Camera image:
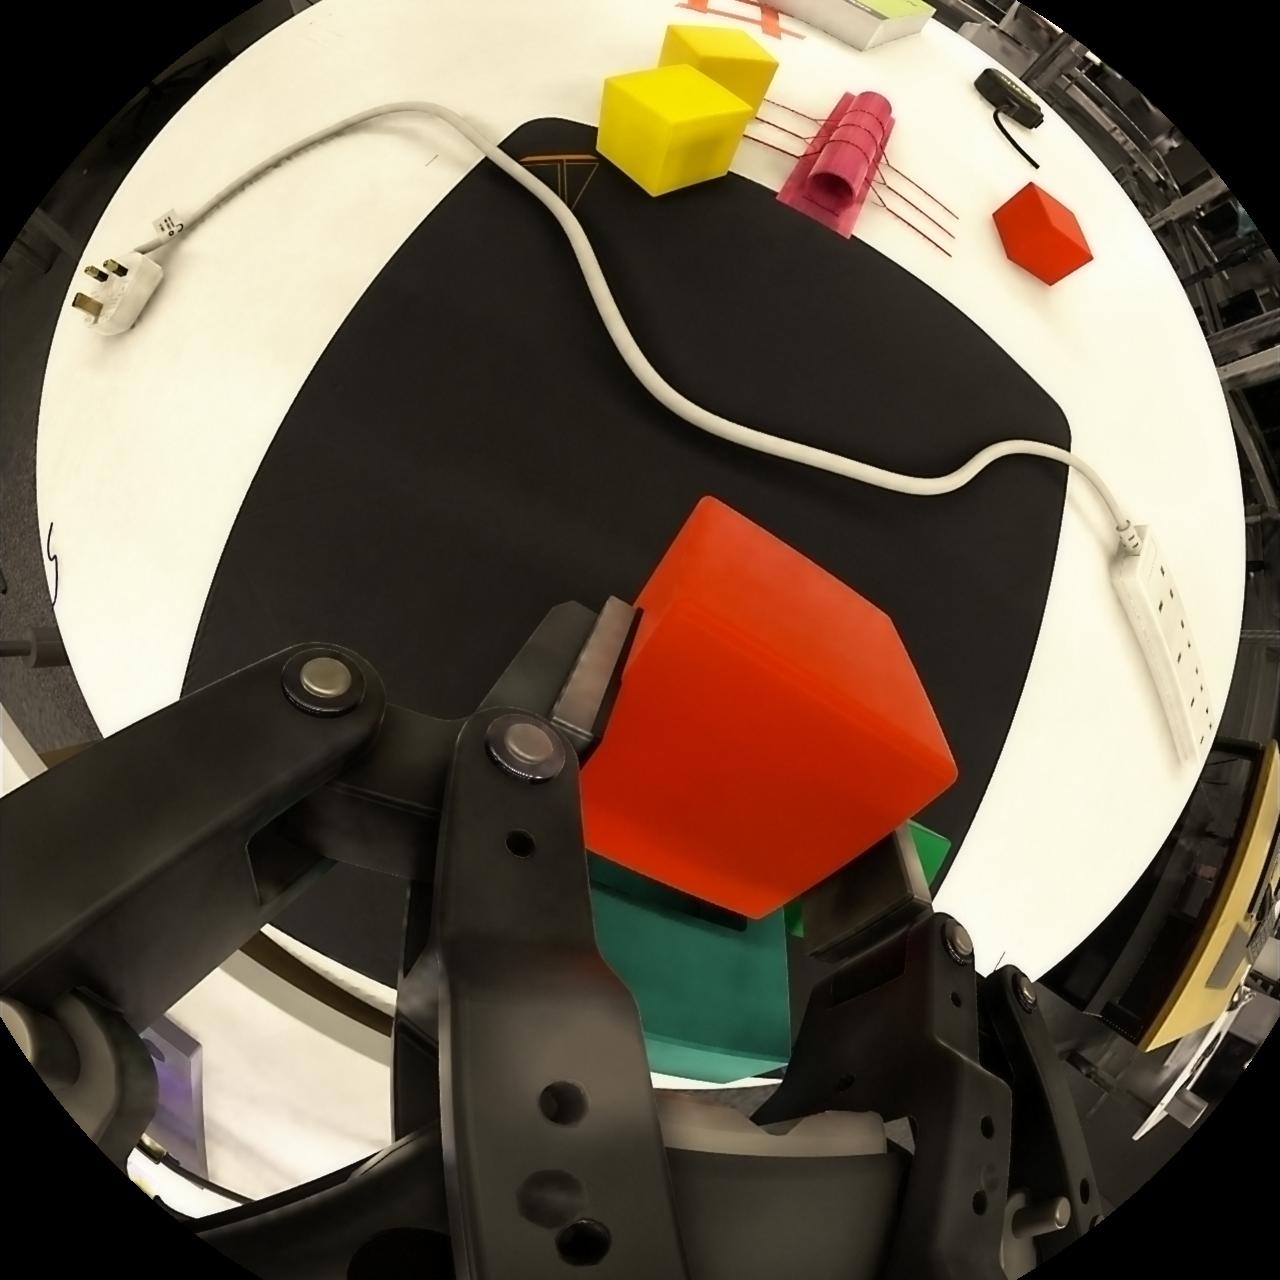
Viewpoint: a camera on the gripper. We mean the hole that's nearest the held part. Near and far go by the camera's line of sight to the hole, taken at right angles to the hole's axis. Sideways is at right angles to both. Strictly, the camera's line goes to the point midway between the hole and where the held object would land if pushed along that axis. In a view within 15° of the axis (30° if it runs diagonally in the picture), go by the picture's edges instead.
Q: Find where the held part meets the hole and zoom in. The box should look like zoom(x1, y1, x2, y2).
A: zoom(290, 510, 880, 1100)
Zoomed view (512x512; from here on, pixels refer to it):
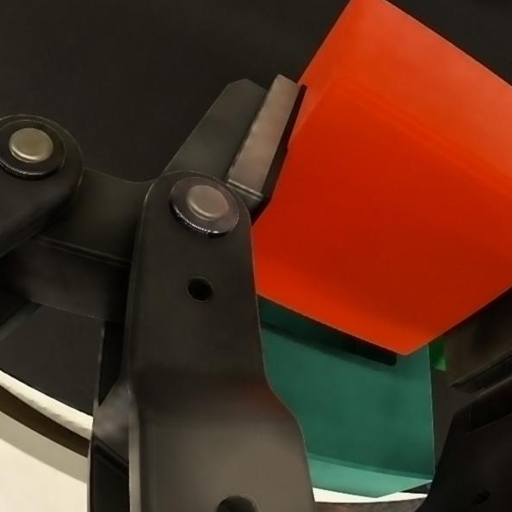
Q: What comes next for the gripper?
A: Tilt the held part's tail end 3 degrees left and 3 degrees away from the camera, pivoting on its leading end. Move the held part 2.5 mm right and 6.3 mm away from the camera. Then guide it straight in.
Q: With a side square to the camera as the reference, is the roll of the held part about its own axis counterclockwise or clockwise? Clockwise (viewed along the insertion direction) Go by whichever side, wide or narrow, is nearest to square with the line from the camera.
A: counterclockwise
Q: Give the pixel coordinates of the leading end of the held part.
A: (328, 238)
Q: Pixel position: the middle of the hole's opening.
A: (320, 262)
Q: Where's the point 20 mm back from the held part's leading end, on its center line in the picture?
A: (375, 188)
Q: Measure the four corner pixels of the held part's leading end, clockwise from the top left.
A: (265, 133), (408, 213), (405, 359), (203, 270)
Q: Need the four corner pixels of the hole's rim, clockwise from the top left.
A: (256, 168), (392, 234), (396, 368), (210, 297)
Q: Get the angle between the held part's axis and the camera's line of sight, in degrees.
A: 48
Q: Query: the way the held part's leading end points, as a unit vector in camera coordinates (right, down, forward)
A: [-0.48, 0.71, 0.52]
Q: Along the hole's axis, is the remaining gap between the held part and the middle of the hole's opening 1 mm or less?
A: no
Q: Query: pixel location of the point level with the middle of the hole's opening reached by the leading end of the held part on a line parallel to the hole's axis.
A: (302, 268)
